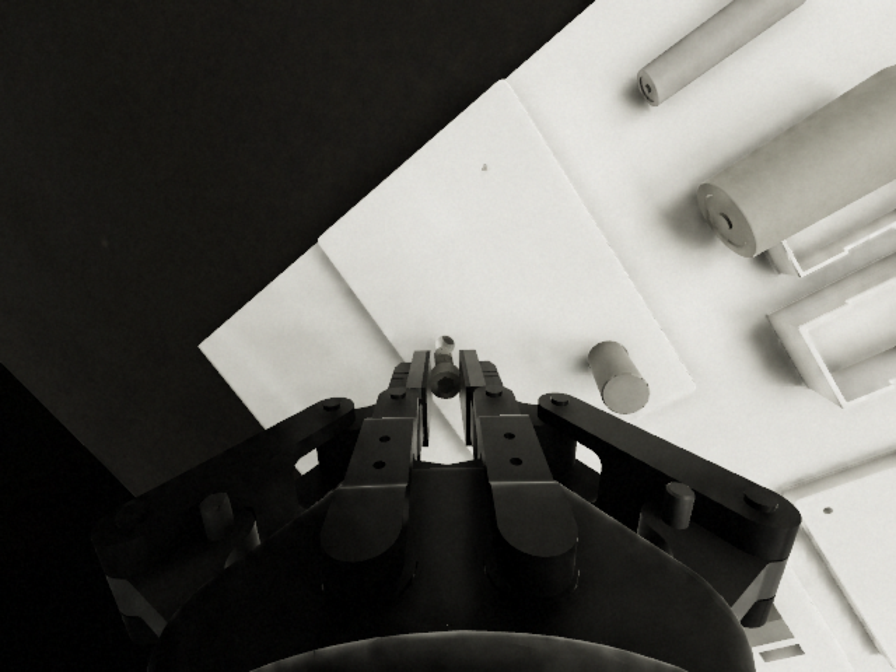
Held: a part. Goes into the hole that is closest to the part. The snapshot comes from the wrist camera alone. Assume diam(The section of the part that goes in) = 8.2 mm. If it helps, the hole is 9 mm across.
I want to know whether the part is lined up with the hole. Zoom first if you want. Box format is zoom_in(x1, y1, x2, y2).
zoom_in(340, 290, 480, 430)
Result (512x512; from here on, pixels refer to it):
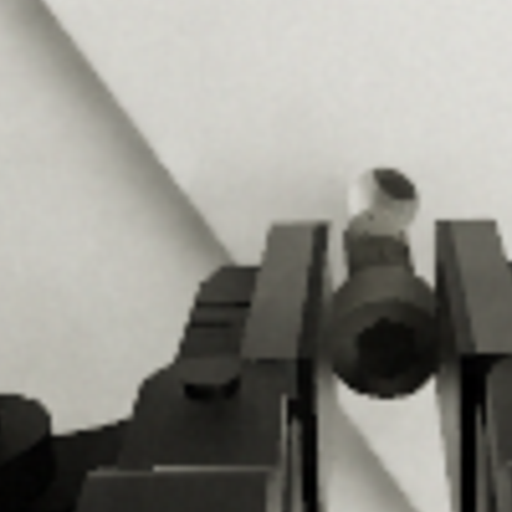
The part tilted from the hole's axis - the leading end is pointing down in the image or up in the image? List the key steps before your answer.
Leading end at (376,236)
20 mm back along its center line: (383,313)
If it were straight, that would be at (338,295)
The difference has a component of 16.6 px down in the image
At about 8.22 px/mm, that's 16.6 / 8.22 = 2.0 mm
Its rear end leans asin(2.0 / 20) = 6° that way, so its leading end points up in the image
Answer: Up
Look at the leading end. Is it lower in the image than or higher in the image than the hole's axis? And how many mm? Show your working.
Leading end at (376,236), hole at (383,201)
Gap along the axis ≈ 5.9 mm
Pushed straight in, it lands at (386,221)
Its miss has a component of 20.0 px down in the image
Scale that way ≈ 7.31 px/mm
Offset = 20.0 / 7.31 = 2.7 mm
Answer: 2.7 mm lower
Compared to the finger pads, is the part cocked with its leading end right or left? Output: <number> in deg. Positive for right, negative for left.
-2
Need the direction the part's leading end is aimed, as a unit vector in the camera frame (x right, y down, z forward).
[-0.05, -0.39, 0.92]
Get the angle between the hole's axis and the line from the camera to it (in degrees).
22
